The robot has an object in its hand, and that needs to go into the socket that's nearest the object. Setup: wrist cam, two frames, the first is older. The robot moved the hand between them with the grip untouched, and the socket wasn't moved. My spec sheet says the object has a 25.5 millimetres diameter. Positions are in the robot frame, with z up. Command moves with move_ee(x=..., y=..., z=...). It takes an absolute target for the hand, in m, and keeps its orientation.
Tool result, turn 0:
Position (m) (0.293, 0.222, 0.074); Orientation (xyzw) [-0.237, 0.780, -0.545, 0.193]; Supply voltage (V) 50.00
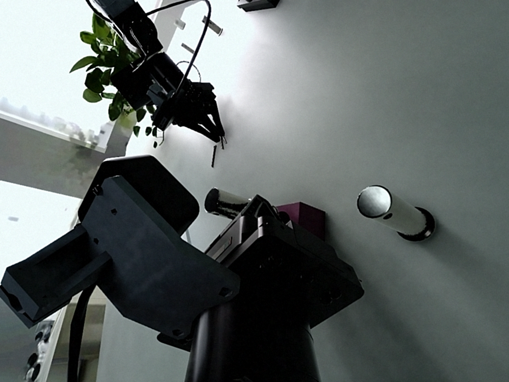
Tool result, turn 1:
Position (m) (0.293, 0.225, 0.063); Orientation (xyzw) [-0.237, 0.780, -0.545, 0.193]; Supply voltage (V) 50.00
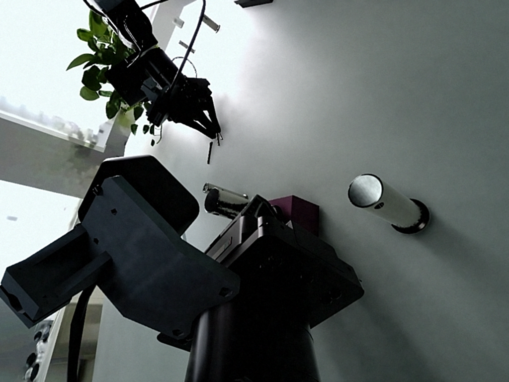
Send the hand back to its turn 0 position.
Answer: move_ee(x=0.293, y=0.222, z=0.074)
